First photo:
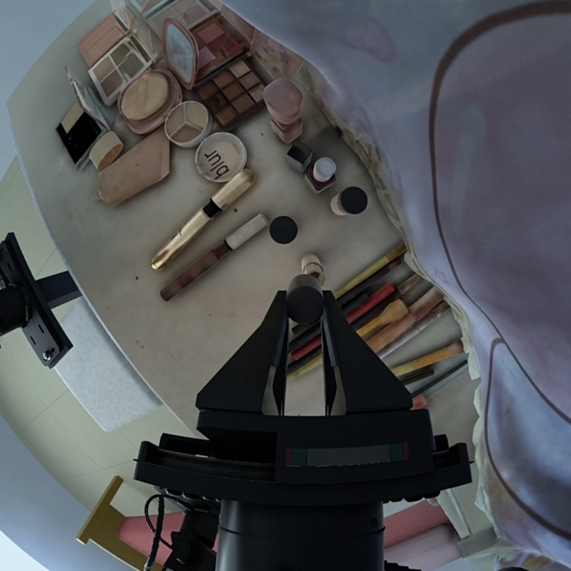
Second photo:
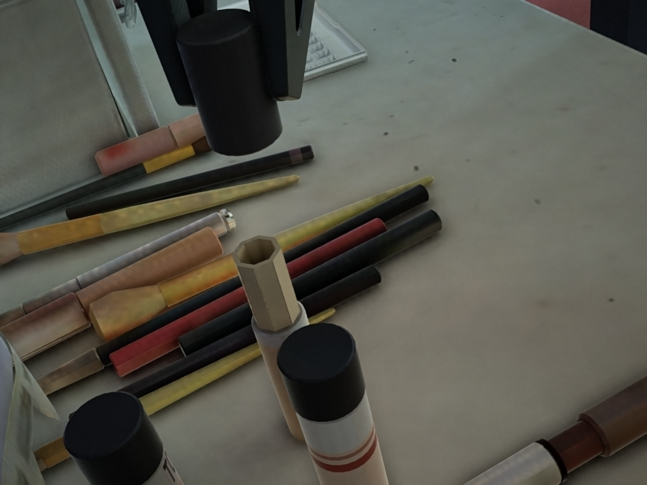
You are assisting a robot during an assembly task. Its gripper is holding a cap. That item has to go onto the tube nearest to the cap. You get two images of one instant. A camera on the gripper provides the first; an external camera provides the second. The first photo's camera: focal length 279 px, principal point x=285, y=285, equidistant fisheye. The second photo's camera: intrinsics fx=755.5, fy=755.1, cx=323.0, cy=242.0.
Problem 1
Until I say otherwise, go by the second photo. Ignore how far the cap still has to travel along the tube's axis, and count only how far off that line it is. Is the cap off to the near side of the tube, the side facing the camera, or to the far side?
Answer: near
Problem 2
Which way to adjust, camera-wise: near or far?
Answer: Far.
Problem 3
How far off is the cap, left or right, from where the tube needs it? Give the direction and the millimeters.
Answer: 6.4 mm right
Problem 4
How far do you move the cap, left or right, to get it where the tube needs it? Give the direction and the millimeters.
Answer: 6.4 mm left
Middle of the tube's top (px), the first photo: x=314, y=279
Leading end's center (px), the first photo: x=304, y=290
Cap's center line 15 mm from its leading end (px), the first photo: x=304, y=297
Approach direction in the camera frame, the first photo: [0.05, -0.23, 0.97]
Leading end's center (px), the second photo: x=246, y=136
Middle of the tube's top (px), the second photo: x=256, y=251
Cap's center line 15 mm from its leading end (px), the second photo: x=231, y=81
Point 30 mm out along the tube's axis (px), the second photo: x=227, y=163
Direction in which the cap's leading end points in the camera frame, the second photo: [0.17, 0.76, 0.62]
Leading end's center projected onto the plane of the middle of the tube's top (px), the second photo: x=281, y=255
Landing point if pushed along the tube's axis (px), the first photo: x=303, y=276
